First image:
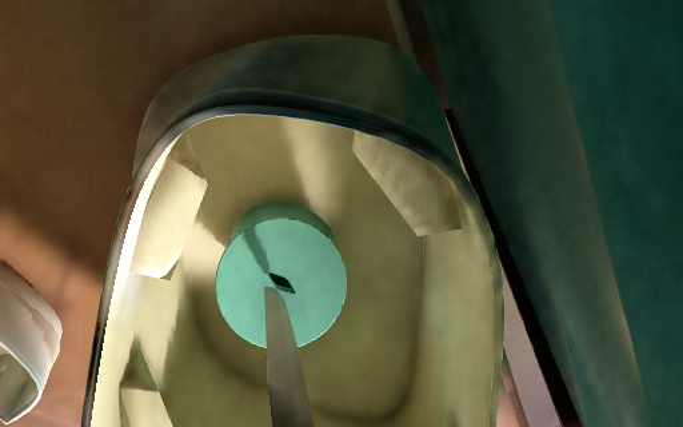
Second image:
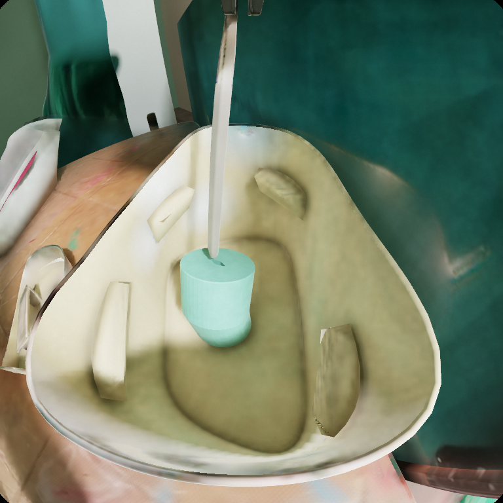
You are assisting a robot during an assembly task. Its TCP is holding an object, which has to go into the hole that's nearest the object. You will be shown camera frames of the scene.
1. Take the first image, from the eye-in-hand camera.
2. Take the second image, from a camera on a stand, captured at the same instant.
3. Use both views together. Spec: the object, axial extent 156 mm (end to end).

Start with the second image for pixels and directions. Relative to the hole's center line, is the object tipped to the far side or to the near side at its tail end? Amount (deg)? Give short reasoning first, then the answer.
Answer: If it were straight, the object would be seen about 64° from end-on
It's seen about 56° from end-on
Its tail end leans 64 - 56 = 8° to the near side, so its leading end points to the far side
Answer: 8 degrees to the near side
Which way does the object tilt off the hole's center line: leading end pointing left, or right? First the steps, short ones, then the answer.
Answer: Leading end at (212, 257)
50 mm back along its center line: (215, 173)
If it were straight, that would be at (218, 171)
The difference has a component of 2.6 px left
At about 1.95 px/mm, that's 2.6 / 1.95 = 1.3 mm
Its tail end leans asin(1.3 / 50) = 1° that way, so its leading end points right
Answer: right
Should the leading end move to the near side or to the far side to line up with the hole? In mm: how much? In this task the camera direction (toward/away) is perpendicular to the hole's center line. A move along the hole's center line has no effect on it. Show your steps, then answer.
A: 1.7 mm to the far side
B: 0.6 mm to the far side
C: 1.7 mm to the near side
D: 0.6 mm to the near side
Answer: Leading end at (212, 257), hole at (217, 262)
Gap along the axis ≈ 4.2 mm
Pushed straight in, it lands at (212, 263)
Its miss has a component of 1.3 px to the near side
Scale that way ≈ 0.76 px/mm
Offset = 1.3 / 0.76 = 1.7 mm
Answer: A
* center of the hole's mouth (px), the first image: (281, 283)
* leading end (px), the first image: (273, 290)
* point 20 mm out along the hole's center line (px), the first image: (285, 289)
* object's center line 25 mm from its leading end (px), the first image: (276, 310)
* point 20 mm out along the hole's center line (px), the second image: (219, 231)
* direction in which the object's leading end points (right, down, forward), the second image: [-0.10, 0.84, 0.53]
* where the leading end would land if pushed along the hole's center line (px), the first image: (273, 289)
